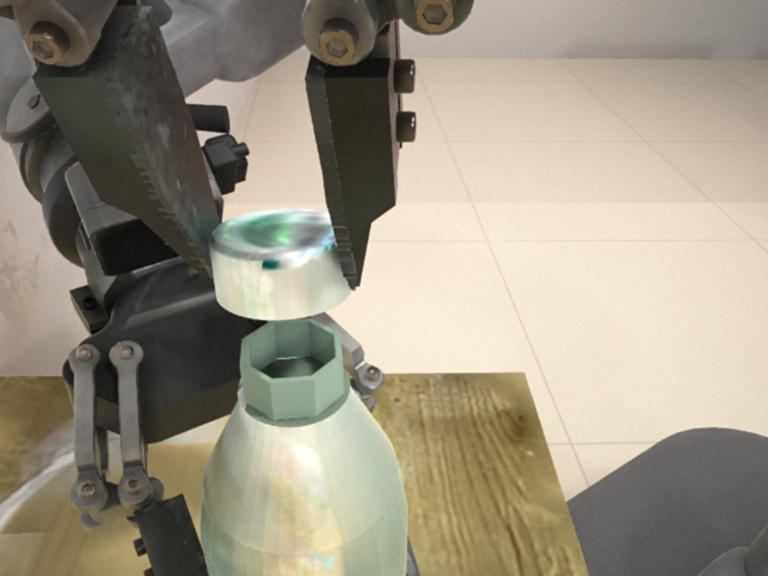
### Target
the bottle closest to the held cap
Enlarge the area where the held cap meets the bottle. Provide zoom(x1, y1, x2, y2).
zoom(130, 220, 380, 470)
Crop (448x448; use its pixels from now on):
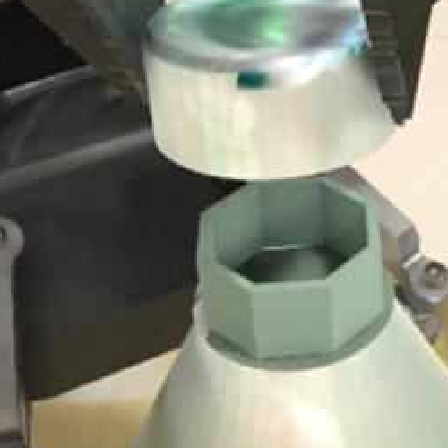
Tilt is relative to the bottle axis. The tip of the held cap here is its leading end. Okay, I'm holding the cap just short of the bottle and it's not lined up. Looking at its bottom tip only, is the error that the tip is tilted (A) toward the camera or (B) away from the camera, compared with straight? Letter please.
A
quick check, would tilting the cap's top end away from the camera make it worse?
yes
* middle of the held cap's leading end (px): (278, 126)
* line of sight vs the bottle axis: 51 degrees
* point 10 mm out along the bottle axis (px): (284, 167)
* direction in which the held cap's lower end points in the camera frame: [0.01, 0.90, 0.43]
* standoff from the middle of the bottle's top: 16.0 mm
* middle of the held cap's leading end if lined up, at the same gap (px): (280, 128)
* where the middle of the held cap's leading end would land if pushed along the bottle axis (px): (286, 226)
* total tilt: 9 degrees
